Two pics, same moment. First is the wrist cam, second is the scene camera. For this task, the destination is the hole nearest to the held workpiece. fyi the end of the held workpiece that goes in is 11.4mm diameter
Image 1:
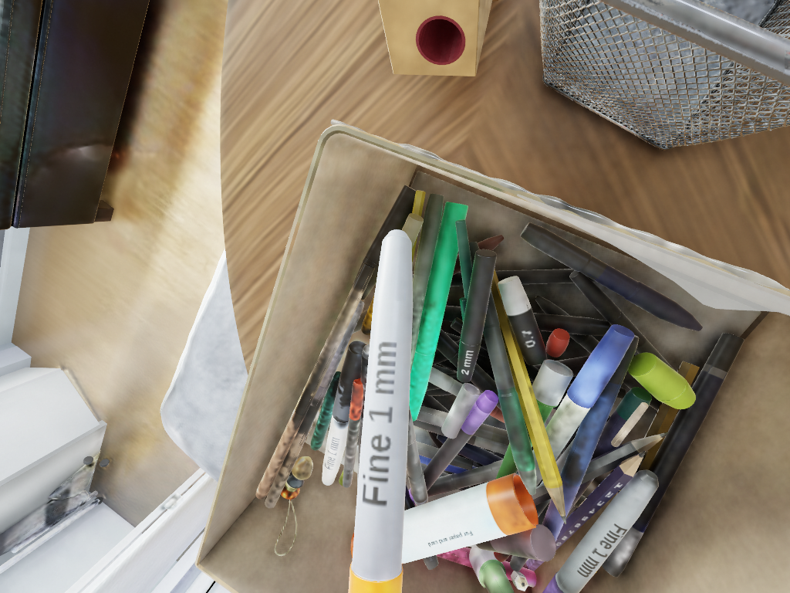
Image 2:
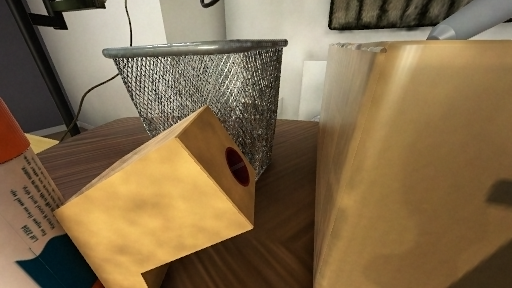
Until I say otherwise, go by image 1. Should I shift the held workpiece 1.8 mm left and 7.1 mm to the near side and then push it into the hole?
No. That move goes the wrong way. Tilt the held workpiece's back end 10 degrees left, pivoting on its leading end. Shift the held workpiece 1.8 mm left and 7.1 mm to the far side. Then guide it straight in.
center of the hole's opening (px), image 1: (440, 42)
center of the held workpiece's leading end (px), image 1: (397, 232)
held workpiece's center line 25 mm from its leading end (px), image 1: (392, 315)
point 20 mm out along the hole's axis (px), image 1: (429, 86)
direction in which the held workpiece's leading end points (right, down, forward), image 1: [0.06, -0.97, 0.23]
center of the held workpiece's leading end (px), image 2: (432, 42)
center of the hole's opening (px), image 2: (238, 166)
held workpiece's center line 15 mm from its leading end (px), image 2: (476, 17)
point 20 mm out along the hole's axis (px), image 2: (279, 145)
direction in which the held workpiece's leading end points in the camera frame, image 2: [-0.86, 0.50, 0.08]
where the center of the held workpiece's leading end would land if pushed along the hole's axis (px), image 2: (231, 150)
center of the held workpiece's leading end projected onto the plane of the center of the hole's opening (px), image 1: (449, 24)
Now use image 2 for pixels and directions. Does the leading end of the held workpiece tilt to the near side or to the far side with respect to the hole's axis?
near side
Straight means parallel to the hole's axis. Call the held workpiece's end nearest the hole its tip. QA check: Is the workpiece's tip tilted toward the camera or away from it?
The tip is tilted 10° toward the camera.
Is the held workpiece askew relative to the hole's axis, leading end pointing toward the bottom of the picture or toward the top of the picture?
down
